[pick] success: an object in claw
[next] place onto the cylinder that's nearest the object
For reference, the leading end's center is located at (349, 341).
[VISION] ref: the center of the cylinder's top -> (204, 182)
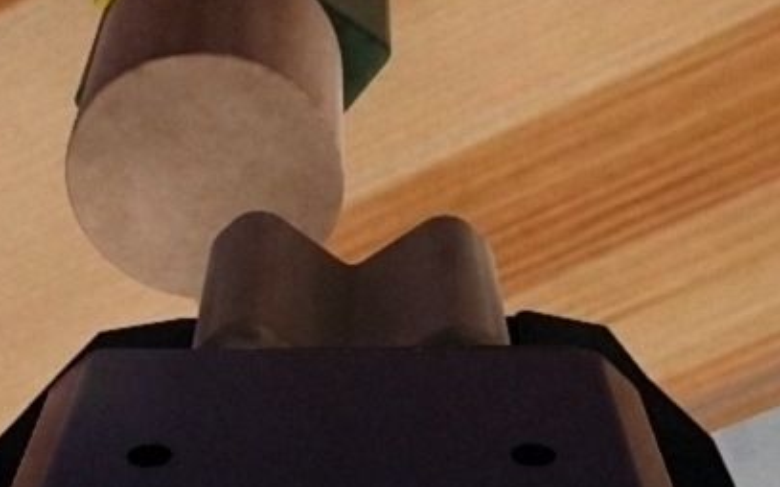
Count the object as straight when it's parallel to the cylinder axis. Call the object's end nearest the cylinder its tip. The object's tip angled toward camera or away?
away
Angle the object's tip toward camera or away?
toward
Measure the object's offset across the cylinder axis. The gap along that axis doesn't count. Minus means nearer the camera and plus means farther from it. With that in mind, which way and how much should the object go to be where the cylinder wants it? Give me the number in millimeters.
-3.8 mm
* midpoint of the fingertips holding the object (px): (349, 451)
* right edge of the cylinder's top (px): (345, 194)
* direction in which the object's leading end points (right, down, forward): [-0.02, -0.41, 0.91]
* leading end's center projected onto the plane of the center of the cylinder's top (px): (350, 227)
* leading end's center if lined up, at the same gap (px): (187, 293)
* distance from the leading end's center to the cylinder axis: 1.56 cm
